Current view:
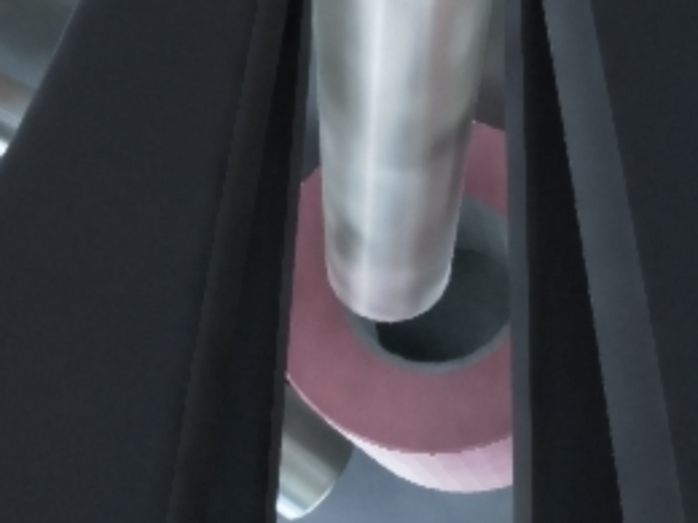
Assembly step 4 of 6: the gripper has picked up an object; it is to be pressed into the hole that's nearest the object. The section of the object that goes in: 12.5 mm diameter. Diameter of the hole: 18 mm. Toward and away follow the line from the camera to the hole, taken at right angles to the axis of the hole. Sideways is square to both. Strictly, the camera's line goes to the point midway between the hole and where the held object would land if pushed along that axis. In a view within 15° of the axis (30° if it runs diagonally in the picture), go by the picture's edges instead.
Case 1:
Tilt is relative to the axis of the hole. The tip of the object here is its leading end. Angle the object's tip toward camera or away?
away

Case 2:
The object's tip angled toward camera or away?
toward

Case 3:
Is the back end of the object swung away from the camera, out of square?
Yes

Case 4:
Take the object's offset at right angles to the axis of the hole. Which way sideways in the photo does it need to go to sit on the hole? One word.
right

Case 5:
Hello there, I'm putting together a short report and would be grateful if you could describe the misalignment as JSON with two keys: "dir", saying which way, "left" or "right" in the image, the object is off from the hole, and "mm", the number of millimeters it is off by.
{"dir": "left", "mm": 3.8}

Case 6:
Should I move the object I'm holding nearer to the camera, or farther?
I should move it nearer.

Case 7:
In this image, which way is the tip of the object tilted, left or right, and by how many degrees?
Left, 11.9 degrees
